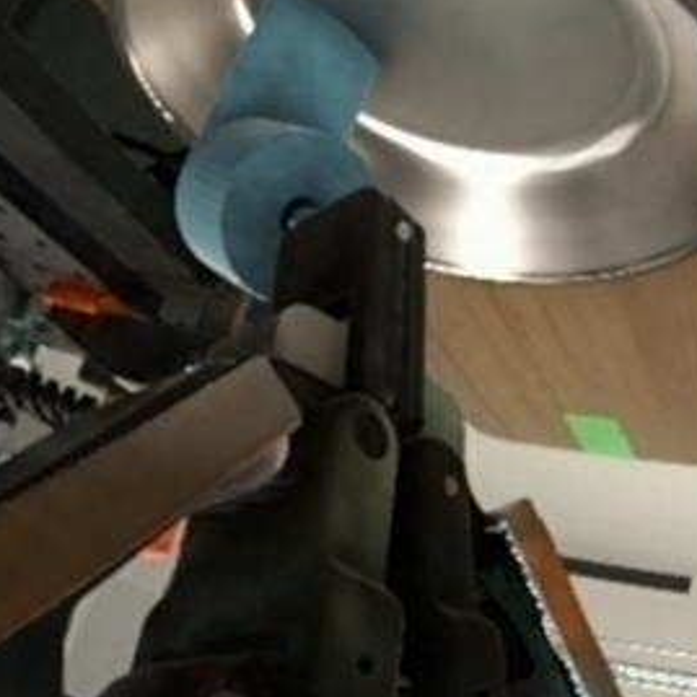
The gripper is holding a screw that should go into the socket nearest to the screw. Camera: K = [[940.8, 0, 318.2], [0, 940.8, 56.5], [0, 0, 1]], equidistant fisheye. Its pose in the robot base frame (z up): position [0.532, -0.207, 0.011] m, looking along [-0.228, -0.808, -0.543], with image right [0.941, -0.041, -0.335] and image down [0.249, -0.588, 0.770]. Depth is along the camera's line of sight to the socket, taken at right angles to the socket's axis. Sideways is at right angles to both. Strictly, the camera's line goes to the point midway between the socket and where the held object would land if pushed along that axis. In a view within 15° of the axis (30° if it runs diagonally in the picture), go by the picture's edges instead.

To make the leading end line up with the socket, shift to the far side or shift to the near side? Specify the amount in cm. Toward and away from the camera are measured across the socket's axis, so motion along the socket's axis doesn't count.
0.19 cm to the far side
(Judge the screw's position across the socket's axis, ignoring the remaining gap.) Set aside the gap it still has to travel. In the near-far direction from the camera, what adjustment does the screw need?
Move it farther from the camera.
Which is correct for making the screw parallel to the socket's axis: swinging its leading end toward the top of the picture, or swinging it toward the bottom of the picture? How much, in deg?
10° up
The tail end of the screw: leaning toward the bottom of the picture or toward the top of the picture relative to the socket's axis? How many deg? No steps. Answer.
10° up
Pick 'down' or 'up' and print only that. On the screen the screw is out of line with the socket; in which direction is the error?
down
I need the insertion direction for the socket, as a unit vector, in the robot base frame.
[-0.63, -0.69, -0.36]
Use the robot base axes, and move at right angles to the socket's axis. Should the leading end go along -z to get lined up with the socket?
yes
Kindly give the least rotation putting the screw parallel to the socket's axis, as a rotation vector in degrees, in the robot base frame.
[7, -8, 2]
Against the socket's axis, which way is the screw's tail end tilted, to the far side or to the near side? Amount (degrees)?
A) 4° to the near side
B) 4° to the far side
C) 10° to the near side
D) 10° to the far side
B
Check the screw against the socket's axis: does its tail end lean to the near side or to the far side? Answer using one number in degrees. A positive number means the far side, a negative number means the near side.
4
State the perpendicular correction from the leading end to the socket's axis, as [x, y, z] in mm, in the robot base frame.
[1.5, -0.9, -1.0]
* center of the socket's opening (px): (302, 219)
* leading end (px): (301, 224)
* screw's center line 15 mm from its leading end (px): (352, 228)
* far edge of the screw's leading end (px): (314, 229)
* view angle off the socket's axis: 28°
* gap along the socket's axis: 0.39 cm
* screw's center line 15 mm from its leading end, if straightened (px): (342, 241)
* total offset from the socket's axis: 0.20 cm
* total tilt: 11°
